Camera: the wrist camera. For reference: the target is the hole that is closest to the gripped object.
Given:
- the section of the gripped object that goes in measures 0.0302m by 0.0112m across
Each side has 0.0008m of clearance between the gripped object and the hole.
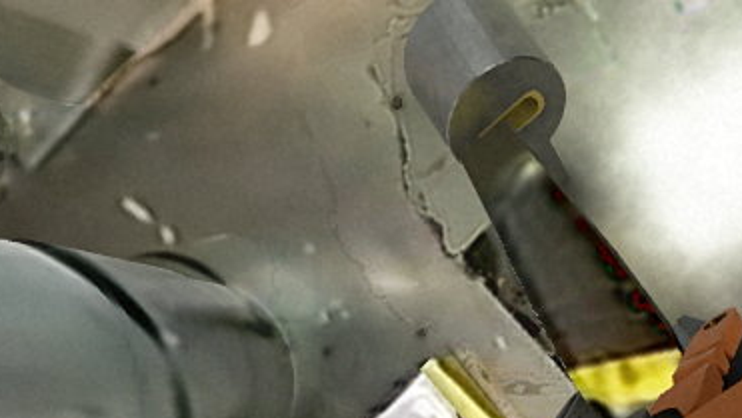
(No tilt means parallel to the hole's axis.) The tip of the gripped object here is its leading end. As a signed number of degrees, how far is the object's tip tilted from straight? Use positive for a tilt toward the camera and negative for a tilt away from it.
-6°

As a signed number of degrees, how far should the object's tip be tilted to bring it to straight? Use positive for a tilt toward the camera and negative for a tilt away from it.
+6°

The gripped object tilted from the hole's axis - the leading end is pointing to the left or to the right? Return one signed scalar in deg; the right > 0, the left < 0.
1

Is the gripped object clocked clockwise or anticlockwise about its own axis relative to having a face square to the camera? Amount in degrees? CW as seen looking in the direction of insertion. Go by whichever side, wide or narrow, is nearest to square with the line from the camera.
10 degrees anticlockwise

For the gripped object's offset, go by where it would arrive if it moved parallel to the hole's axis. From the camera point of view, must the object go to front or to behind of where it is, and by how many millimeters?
To behind, 14.6 mm

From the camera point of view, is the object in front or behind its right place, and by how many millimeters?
In front, 14.6 mm

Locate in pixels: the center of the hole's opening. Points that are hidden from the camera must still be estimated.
(510, 123)

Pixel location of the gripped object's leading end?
(486, 144)

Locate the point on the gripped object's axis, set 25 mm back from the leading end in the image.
(515, 187)

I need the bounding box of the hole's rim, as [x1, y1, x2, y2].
[482, 96, 538, 147]

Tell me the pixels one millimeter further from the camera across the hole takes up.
1.5

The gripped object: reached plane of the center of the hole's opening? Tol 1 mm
no

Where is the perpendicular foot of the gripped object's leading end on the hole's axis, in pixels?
(524, 143)

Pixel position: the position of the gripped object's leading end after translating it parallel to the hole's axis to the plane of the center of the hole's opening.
(472, 121)
